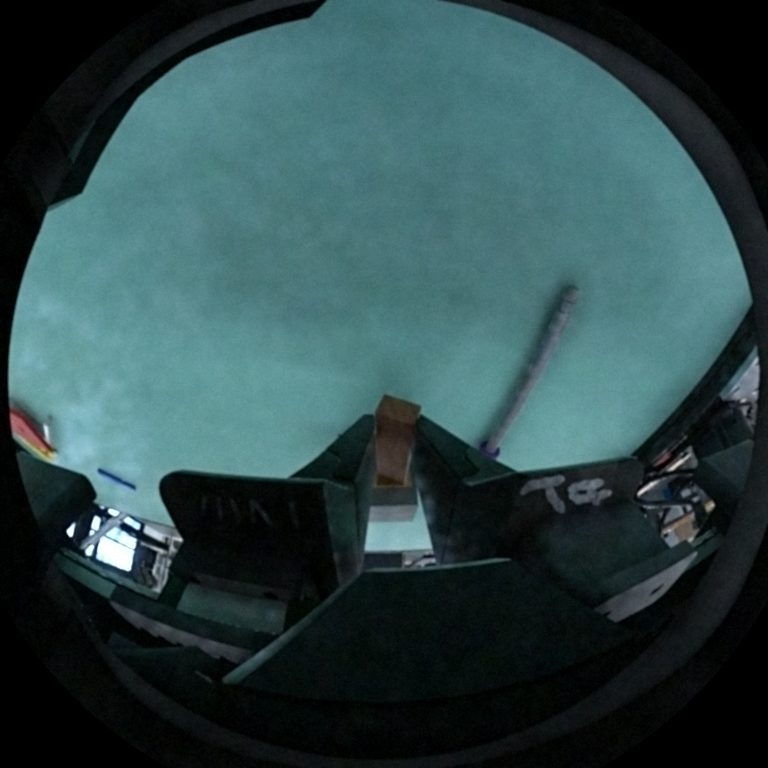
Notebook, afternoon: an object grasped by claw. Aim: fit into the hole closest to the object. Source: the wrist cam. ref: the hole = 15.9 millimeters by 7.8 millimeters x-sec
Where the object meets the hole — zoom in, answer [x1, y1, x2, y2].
[340, 410, 440, 510]
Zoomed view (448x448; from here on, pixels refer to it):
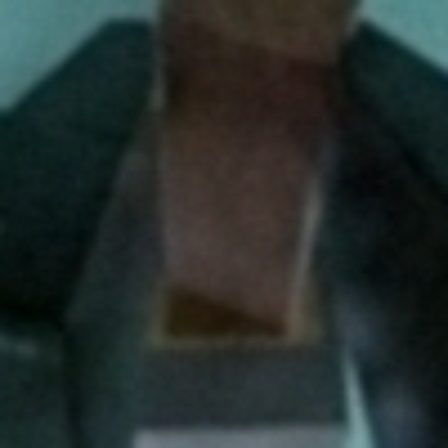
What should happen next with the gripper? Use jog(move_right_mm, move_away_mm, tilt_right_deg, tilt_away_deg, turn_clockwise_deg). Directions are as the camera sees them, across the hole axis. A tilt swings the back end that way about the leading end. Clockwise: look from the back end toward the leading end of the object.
jog(0.0, 0.4, 0, 0, -23)
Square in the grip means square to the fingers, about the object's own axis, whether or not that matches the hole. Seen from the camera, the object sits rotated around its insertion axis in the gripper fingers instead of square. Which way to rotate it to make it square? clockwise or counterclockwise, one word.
counterclockwise
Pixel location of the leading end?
(232, 293)
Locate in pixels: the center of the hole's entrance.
(230, 306)
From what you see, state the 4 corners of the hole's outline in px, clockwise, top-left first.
(159, 275), (300, 273), (304, 336), (159, 339)
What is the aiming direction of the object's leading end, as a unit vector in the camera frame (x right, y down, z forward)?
[-0.02, 0.67, 0.74]
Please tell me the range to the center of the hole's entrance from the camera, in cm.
15.3 cm
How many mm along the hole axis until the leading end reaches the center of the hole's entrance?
4 mm
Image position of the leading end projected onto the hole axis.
(232, 290)
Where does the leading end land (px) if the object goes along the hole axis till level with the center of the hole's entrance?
(230, 309)
